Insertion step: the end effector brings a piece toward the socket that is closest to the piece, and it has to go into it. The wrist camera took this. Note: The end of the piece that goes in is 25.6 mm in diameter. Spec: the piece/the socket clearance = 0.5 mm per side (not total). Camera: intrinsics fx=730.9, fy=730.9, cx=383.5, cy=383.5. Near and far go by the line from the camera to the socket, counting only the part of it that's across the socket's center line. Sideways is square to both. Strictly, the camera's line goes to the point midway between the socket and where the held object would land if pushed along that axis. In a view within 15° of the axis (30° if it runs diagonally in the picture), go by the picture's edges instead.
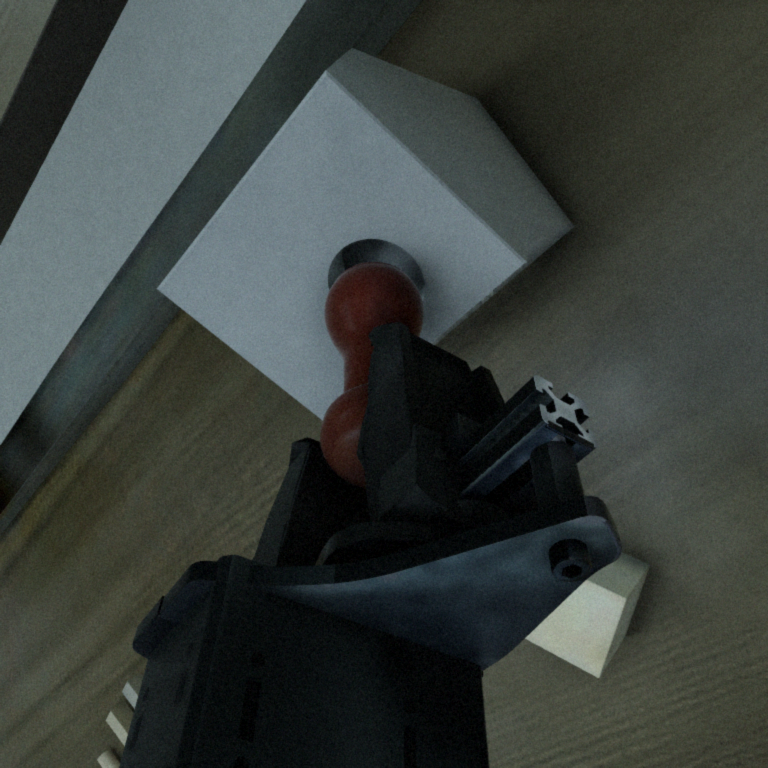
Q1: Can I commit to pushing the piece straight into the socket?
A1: No. Tilt the piece's rear end 18° left and 8° closer to the camera, pivoting on its leading end. Then slide it straight in.
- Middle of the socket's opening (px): (375, 285)
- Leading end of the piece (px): (372, 293)
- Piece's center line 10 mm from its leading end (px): (374, 319)
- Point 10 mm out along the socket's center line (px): (368, 302)
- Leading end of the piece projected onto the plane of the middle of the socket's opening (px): (375, 285)
